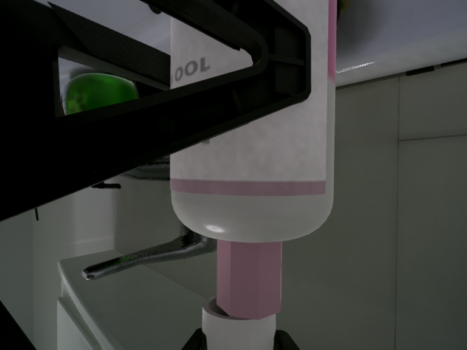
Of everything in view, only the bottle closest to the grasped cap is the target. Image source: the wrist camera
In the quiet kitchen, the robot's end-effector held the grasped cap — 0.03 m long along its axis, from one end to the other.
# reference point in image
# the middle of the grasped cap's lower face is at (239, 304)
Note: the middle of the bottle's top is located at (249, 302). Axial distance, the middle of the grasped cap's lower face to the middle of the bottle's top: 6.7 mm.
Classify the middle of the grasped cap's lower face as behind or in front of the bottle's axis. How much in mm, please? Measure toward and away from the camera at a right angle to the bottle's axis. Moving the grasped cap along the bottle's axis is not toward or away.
behind, 11.7 mm

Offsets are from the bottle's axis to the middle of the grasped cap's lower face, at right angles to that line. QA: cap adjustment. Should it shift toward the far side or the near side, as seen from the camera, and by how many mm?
Near side, 11.7 mm

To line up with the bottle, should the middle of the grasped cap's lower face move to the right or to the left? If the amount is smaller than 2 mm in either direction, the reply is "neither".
right

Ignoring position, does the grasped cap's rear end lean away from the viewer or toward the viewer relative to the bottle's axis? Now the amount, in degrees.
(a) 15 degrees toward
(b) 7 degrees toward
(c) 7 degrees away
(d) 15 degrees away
b

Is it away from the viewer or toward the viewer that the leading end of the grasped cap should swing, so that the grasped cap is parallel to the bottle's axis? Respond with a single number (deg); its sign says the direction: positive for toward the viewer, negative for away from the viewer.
7

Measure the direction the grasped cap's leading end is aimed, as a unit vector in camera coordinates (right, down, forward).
[0.01, -0.99, 0.11]

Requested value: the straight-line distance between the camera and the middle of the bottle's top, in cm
8.4 cm

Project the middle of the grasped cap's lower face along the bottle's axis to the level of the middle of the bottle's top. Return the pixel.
(239, 284)

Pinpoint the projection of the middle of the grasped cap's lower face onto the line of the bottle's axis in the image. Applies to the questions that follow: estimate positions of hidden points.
(249, 325)
